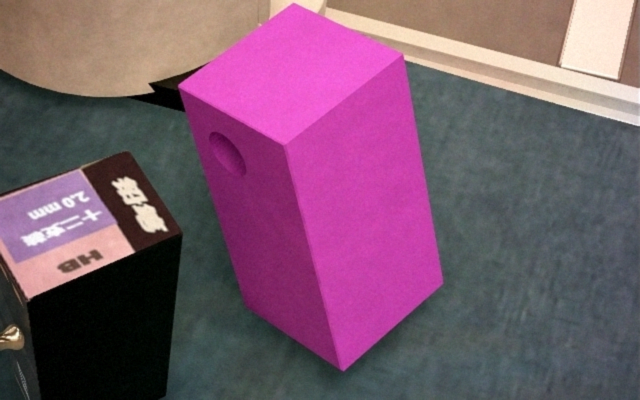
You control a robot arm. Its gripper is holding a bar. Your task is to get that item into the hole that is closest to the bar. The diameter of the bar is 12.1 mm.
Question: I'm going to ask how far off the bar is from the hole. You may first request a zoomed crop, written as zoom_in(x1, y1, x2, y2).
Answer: zoom_in(0, 30, 370, 400)
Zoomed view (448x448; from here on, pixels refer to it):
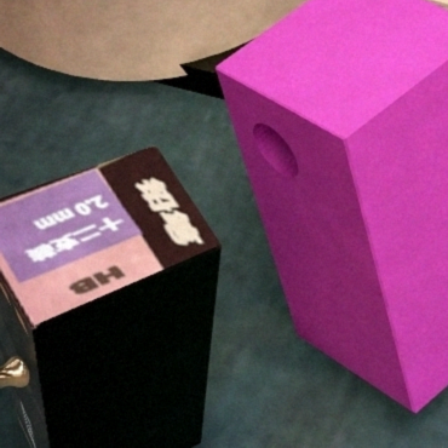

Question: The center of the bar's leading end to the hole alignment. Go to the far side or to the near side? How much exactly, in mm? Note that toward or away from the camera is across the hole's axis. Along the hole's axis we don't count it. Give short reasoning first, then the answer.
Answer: Leading end at [25, 369], hole at [275, 150]
Gap along the axis ≈ 90.6 mm
Pushed straight in, it lands at [285, 170]
Its miss has a component of 4.4 px to the far side
Scale that way ≈ 1.46 px/mm
Offset = 4.4 / 1.46 = 3.0 mm
So: 3.0 mm to the near side

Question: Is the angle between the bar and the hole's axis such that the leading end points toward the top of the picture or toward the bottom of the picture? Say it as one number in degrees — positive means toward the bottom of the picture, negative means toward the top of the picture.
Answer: 20

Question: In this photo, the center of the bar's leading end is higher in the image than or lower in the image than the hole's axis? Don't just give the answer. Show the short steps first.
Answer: Leading end at [25, 369], hole at [275, 150]
Gap along the axis ≈ 90.6 mm
Pushed straight in, it lands at [285, 170]
Its miss has a component of 21.9 px toward the bottom of the picture
Scale that way ≈ 3.65 px/mm
Offset = 21.9 / 3.65 = 6.0 mm
So: lower

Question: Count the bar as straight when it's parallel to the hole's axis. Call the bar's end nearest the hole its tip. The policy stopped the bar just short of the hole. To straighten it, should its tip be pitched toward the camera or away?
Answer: Its tip should be pitched toward the camera.

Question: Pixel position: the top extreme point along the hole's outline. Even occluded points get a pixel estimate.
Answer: [255, 124]

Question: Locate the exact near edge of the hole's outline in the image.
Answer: [286, 142]

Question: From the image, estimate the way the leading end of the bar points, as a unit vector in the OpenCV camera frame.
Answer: [0.80, -0.22, 0.57]
